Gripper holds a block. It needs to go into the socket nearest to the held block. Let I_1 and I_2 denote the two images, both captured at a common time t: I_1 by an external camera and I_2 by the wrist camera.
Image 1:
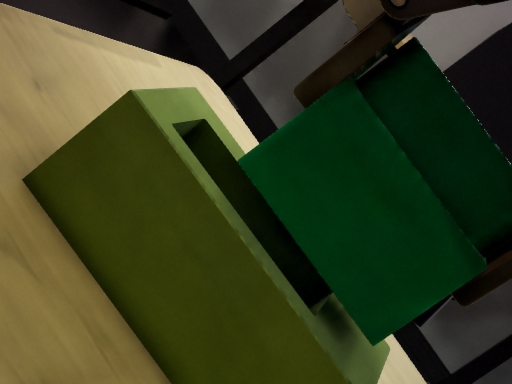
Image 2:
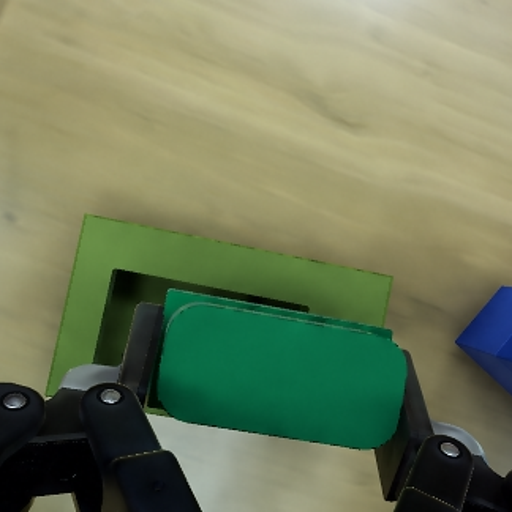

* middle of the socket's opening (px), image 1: (256, 211)
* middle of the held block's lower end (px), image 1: (312, 245)
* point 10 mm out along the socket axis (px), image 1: (283, 191)
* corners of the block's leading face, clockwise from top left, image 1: (236, 160), (257, 153), (381, 322), (373, 347)
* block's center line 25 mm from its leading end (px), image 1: (382, 194)
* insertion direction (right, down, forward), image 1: [-0.77, 0.59, 0.25]
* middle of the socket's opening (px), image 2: (202, 338)
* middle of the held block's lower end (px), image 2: (256, 353)
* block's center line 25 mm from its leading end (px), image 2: (266, 362)
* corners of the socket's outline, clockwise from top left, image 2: (112, 267), (309, 306), (289, 407), (90, 372)
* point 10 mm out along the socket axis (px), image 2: (203, 342)
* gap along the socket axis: 7 mm
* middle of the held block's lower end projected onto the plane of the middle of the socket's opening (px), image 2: (253, 349)
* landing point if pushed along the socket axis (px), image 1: (292, 260)

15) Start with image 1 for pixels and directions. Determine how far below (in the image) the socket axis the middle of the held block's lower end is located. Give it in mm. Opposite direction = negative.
+17

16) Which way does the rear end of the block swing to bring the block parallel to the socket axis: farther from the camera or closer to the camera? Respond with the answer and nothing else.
closer

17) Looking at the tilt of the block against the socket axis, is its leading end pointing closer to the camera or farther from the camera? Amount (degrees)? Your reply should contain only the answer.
2 degrees closer

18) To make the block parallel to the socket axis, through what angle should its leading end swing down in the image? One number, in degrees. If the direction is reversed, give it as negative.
+1
